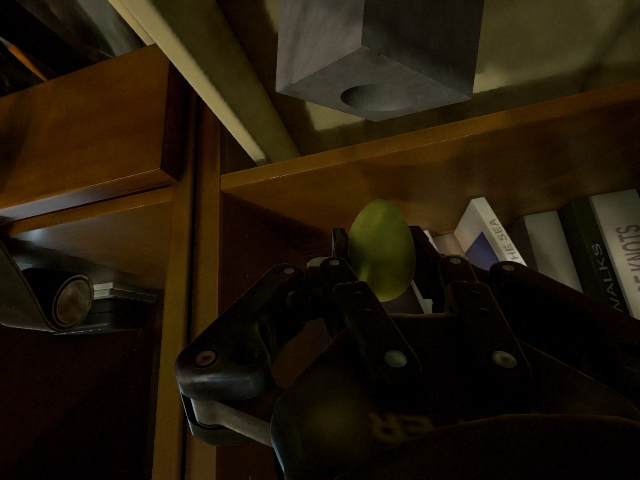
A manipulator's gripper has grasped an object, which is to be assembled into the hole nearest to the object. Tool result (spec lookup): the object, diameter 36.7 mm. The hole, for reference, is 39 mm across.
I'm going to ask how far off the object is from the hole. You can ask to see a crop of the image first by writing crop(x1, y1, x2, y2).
crop(260, 50, 560, 350)
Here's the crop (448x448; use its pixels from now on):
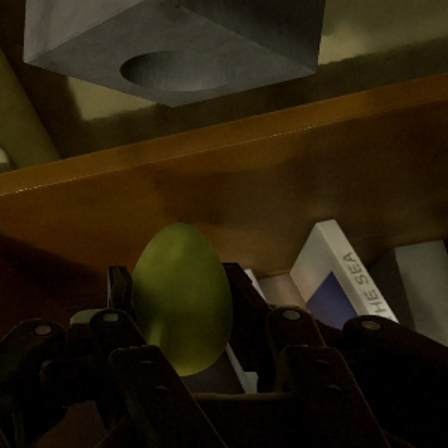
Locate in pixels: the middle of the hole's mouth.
[178, 73]
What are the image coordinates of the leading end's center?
[179, 224]
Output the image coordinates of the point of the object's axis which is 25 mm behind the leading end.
[178, 291]
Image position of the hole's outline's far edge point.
[177, 91]
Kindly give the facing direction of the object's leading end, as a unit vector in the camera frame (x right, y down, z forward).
[0.06, -0.97, 0.21]
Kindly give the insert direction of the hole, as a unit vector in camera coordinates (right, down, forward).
[0.07, -0.99, -0.12]
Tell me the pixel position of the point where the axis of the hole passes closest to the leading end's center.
[164, 222]
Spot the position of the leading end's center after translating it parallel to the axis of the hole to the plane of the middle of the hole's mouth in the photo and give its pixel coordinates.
[193, 80]
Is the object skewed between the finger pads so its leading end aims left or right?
Right
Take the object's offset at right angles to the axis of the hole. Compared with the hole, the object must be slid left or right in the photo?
Left
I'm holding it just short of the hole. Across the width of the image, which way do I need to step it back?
To the left.
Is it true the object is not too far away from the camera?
No
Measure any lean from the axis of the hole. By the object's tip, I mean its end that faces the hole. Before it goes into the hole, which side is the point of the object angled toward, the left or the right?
It's angled toward the left.
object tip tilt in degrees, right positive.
-4
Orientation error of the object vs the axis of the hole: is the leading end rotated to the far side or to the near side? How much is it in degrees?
19° to the far side
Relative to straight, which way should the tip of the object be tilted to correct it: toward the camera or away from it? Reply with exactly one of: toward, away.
toward
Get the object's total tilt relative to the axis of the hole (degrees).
19
